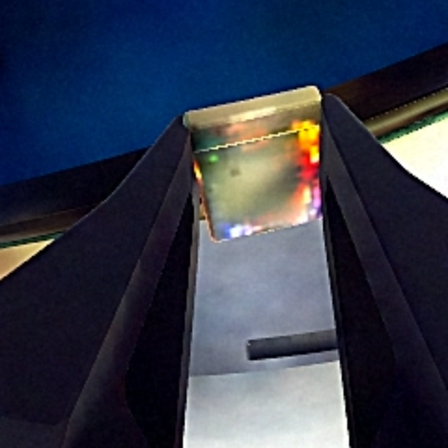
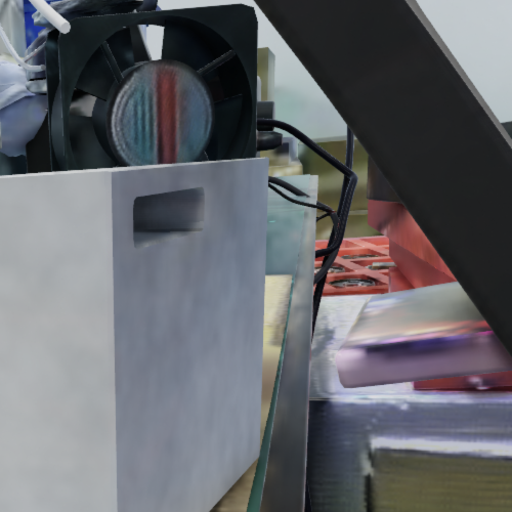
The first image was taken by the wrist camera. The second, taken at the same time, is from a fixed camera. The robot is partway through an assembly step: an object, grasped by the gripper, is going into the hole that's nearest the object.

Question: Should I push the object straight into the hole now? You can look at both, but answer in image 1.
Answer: Not yet. Tilt the object's rear end 12 degrees away from the camera, pivoting on its leading end. Roll it 8 degrees clockwise, as seen from its rear end. Shift the object 0.49 cm right and 1.61 cm toward the camera. Then slide it straight in.

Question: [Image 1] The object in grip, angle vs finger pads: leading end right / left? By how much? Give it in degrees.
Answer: Right, 4 degrees

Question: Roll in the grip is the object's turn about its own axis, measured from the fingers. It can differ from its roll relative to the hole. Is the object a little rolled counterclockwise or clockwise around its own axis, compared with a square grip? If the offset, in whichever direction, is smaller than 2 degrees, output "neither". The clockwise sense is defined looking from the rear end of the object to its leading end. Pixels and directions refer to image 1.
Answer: Counterclockwise
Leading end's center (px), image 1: (268, 224)
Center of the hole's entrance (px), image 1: (308, 343)
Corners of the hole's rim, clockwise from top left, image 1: (245, 340), (368, 322), (373, 343), (246, 361)
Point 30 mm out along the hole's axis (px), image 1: (297, 239)
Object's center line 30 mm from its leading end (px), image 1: (254, 119)
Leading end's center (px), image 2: (353, 340)
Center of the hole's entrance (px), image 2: (172, 215)
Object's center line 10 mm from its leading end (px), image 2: (445, 326)
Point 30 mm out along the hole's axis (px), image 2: (440, 206)
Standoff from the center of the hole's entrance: 2.13 cm
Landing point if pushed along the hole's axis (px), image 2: (184, 332)
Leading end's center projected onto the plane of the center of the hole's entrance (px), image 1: (278, 293)

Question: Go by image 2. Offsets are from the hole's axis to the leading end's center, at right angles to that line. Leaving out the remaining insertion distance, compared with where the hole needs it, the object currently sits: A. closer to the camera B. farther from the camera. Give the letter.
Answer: B

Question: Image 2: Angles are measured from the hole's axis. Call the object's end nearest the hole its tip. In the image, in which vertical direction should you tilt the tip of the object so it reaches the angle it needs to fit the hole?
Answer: Up
